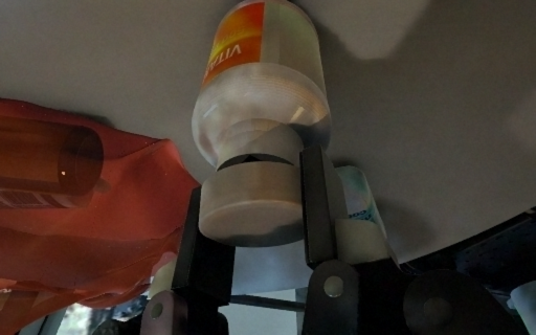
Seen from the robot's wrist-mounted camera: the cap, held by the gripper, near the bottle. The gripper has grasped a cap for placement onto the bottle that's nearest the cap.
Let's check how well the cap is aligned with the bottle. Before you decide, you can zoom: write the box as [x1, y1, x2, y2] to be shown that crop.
[160, 80, 340, 260]
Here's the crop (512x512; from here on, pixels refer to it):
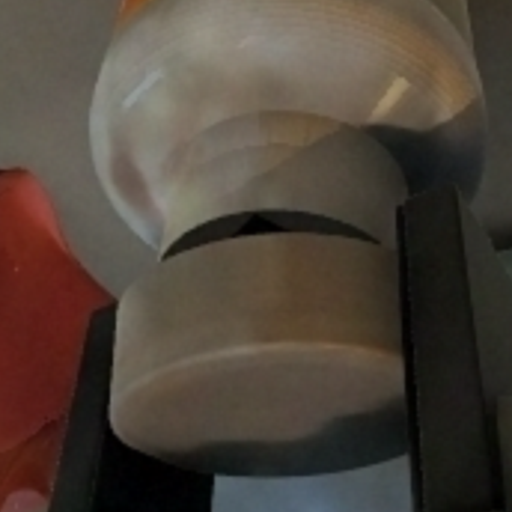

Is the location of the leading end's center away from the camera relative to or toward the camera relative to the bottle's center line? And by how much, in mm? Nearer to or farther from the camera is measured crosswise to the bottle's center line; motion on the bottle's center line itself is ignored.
0.0 mm

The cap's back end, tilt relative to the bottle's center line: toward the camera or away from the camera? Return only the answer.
Away

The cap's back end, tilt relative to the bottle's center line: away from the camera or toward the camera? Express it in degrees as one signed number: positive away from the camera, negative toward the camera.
7

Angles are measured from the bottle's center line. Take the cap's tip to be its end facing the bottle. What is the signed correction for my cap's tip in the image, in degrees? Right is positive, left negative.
5°

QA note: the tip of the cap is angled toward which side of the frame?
Left

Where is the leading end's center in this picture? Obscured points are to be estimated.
[283, 323]

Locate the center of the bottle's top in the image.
[281, 293]

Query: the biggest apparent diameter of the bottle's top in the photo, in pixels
252 px

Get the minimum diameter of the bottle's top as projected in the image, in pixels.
150 px

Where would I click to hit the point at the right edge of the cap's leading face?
[443, 320]

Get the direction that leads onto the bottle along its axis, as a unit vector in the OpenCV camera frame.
[0.03, -0.77, 0.63]

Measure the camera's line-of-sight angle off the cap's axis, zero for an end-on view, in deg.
62°

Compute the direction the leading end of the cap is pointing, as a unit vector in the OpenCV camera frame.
[-0.05, -0.84, 0.54]

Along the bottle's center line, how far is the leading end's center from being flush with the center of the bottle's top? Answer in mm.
4.5 mm

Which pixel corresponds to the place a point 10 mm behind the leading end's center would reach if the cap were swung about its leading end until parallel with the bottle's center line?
[279, 396]

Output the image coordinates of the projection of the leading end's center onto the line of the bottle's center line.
[279, 323]

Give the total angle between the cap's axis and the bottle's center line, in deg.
8°
